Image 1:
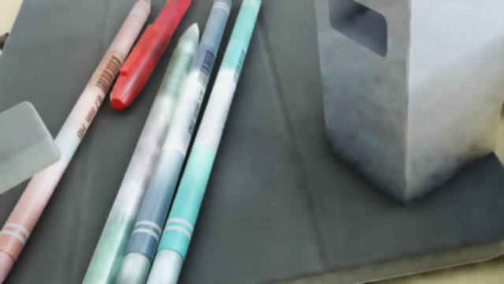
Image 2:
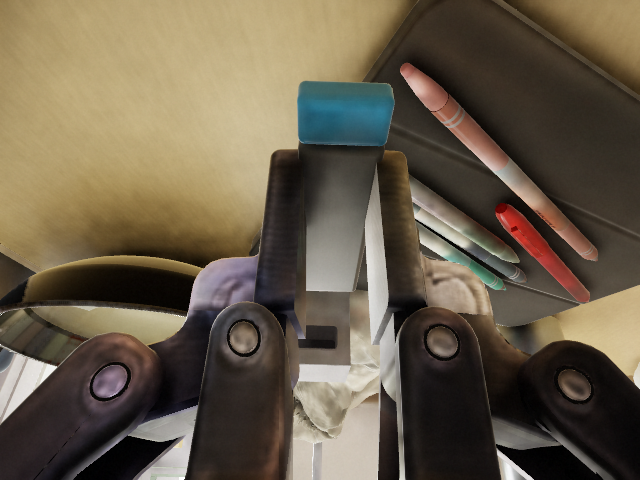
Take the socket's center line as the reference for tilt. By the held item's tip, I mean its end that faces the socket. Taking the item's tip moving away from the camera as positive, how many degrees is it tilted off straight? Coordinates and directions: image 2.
-5°
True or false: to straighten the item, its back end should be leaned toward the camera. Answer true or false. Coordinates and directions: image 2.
true
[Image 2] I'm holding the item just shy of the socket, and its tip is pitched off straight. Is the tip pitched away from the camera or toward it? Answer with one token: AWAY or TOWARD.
TOWARD
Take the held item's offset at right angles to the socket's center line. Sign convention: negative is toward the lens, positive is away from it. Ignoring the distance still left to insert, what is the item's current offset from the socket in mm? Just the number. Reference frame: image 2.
-8.1
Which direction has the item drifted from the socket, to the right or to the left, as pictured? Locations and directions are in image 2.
It has drifted to the right.
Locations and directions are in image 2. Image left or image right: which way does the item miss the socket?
Image right
